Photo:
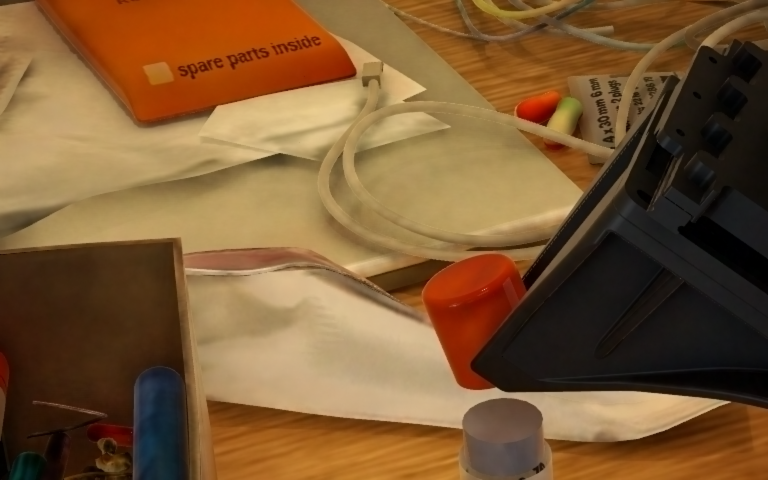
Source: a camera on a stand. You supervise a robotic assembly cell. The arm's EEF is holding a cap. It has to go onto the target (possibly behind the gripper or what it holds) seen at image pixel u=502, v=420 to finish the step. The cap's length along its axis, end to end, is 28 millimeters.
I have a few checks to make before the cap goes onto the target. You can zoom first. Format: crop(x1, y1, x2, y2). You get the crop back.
crop(360, 210, 620, 470)
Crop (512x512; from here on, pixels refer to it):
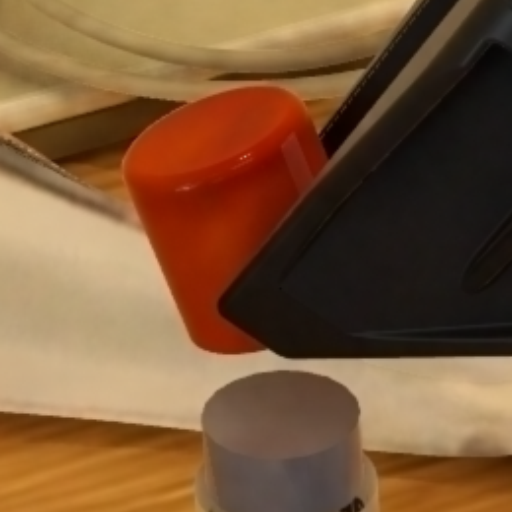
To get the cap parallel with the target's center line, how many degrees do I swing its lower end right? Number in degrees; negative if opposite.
-17
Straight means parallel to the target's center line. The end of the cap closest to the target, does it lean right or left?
It leans right.
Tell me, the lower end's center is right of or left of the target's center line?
Right
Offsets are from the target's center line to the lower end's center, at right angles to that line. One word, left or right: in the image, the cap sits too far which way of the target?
right
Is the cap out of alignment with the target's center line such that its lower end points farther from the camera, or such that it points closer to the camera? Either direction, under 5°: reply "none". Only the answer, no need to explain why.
Closer
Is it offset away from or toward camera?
Away
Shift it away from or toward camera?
Toward
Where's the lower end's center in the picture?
[281, 301]
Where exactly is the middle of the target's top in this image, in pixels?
[280, 413]
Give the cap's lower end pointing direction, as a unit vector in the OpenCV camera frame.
[0.36, 0.86, 0.36]
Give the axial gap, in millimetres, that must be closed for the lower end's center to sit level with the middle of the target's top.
16.0 mm
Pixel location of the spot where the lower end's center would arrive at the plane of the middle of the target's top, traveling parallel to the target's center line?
[287, 399]
